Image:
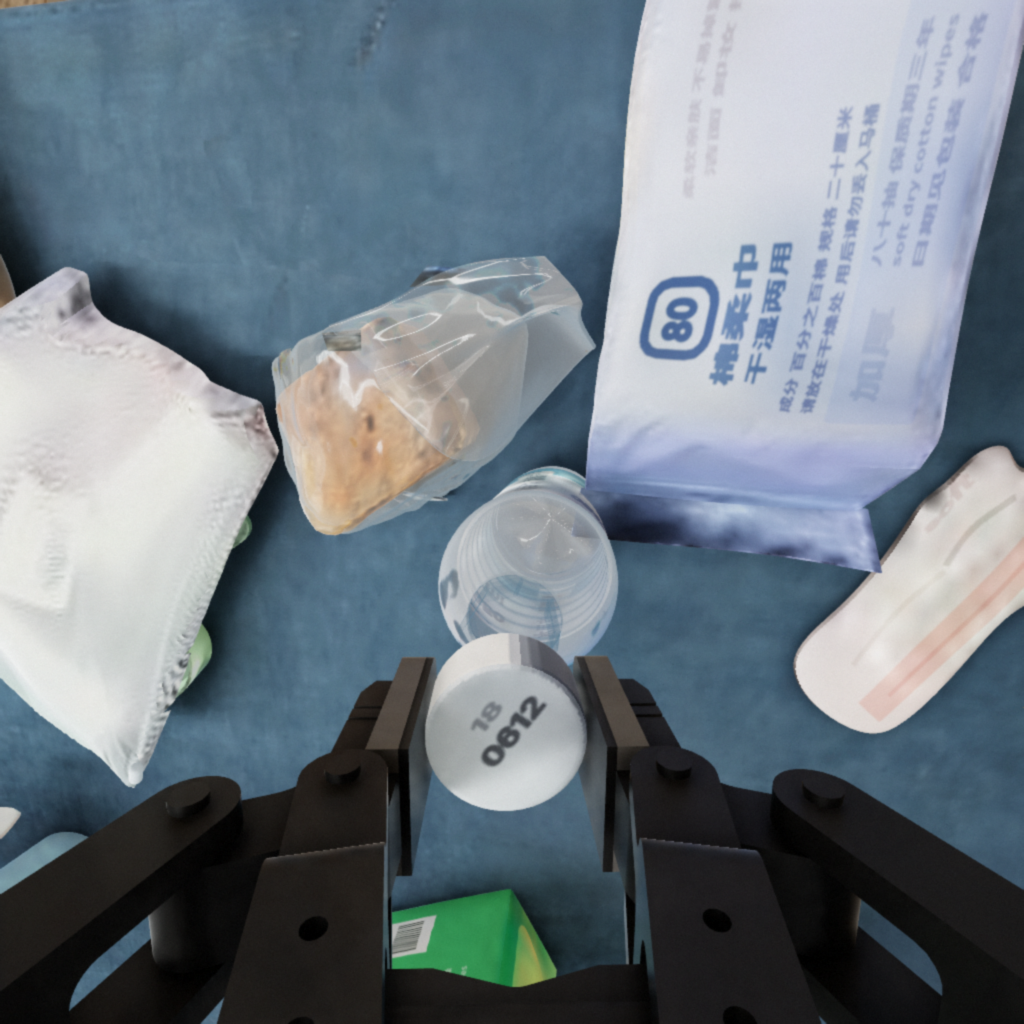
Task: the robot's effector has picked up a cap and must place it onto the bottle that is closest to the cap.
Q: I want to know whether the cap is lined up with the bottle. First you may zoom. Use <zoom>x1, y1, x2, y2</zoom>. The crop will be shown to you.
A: <zoom>360, 540, 640, 820</zoom>
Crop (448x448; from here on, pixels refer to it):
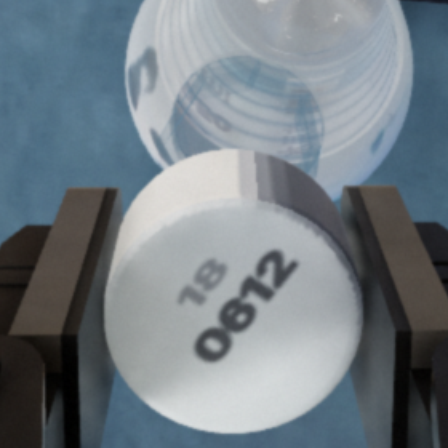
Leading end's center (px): [232, 253]
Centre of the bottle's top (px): [235, 160]
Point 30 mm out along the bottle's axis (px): [199, 258]
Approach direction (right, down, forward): [0.14, -0.19, 0.97]
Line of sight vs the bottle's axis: 25°
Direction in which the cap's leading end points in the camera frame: [-0.02, -0.19, 0.98]
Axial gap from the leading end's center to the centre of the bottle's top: 21 mm
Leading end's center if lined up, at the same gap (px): [211, 225]
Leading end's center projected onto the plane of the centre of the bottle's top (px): [253, 184]
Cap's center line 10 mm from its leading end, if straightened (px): [220, 294]

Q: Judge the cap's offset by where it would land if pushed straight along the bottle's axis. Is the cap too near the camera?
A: No

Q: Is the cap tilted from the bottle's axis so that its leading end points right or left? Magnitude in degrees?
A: 9° left

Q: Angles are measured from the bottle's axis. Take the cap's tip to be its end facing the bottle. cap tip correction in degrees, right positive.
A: 9
